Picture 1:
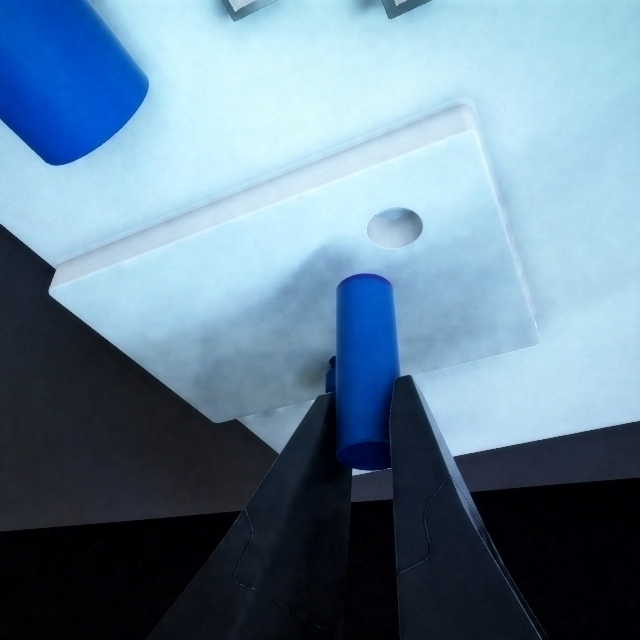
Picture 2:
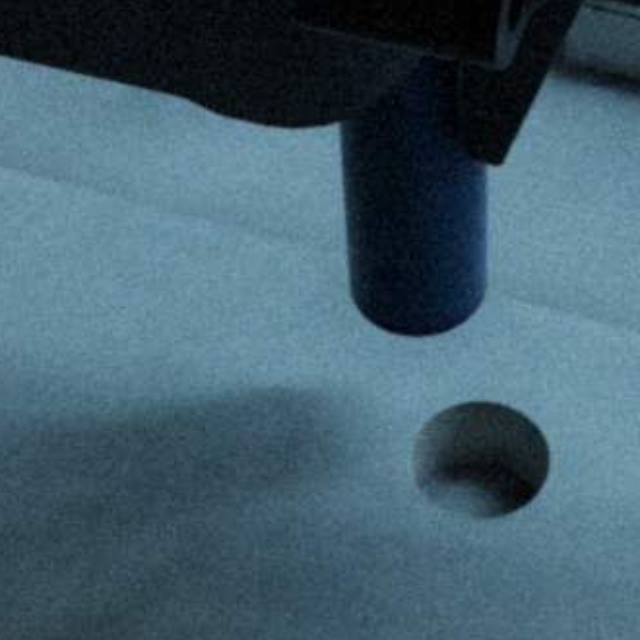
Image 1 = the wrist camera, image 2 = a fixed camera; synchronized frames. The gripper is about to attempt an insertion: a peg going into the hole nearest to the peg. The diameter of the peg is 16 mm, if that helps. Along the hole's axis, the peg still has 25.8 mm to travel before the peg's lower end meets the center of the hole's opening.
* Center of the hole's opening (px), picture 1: (394, 229)
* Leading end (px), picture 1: (364, 291)
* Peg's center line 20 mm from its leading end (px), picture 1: (367, 350)
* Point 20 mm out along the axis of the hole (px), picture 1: (400, 277)
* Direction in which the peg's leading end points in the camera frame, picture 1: [0.01, -0.79, 0.62]
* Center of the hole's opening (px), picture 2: (479, 458)
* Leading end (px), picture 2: (418, 283)
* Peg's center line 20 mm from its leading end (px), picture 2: (414, 176)
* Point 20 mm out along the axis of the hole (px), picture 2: (480, 365)
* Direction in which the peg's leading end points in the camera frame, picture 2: [0.09, 0.55, 0.83]
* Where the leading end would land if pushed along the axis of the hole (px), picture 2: (420, 406)
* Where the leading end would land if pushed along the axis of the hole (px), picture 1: (360, 227)
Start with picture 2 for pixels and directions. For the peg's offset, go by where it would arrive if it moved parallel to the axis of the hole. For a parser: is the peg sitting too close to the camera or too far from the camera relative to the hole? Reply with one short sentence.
It is too far from the camera.
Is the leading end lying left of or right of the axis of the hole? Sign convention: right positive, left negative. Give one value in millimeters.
-7.2
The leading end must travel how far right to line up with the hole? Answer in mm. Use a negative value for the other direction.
+7.2
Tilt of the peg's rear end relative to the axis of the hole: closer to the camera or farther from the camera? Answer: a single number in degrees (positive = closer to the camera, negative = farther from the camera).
-0.5
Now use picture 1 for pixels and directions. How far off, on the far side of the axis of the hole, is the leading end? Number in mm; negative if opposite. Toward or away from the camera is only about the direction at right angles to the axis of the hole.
-2.1
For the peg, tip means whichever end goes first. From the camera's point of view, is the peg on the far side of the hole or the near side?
The near side
